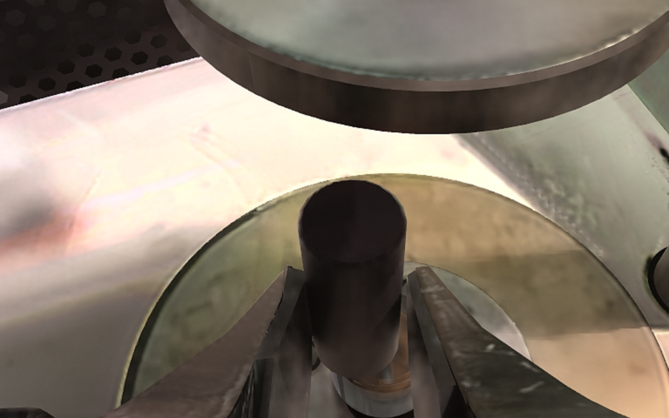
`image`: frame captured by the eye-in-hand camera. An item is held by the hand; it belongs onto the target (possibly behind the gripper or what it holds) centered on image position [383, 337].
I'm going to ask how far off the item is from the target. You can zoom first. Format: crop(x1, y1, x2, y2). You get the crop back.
crop(160, 68, 510, 418)
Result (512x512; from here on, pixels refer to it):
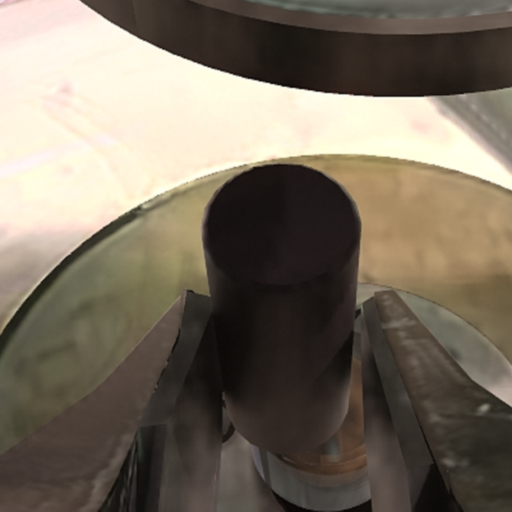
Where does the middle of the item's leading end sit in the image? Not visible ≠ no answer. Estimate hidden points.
(286, 397)
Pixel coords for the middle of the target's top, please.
(327, 393)
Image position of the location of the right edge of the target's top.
(408, 394)
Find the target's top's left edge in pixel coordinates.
(246, 392)
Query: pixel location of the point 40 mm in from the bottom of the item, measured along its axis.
(281, 245)
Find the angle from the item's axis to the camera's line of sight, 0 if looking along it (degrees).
25°
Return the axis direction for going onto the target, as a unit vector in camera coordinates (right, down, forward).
[0.04, 0.58, 0.82]
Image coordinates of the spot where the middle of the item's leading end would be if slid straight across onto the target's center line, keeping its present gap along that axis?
(327, 376)
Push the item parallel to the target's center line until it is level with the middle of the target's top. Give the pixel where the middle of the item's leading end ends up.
(287, 414)
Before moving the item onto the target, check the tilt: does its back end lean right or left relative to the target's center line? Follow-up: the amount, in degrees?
0°
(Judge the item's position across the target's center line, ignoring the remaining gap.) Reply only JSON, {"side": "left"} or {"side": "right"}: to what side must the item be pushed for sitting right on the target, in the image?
{"side": "right"}
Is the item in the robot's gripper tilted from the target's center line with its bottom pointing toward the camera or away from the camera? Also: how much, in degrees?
0°
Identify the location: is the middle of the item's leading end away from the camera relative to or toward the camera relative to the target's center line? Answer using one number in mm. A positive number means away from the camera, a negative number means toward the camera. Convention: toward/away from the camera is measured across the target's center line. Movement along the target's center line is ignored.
-3
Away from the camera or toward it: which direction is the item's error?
Toward the camera.
